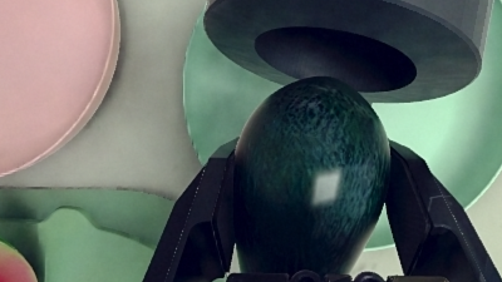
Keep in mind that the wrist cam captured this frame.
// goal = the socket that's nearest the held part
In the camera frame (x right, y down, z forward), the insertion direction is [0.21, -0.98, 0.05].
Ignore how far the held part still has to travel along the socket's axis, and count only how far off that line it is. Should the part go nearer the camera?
Yes
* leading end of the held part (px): [329, 78]
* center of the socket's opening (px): [332, 66]
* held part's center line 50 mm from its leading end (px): [302, 206]
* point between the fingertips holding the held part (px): [308, 148]
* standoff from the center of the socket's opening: 3 mm
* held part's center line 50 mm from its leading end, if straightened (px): [302, 206]
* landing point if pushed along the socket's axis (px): [330, 71]
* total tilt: 0 degrees
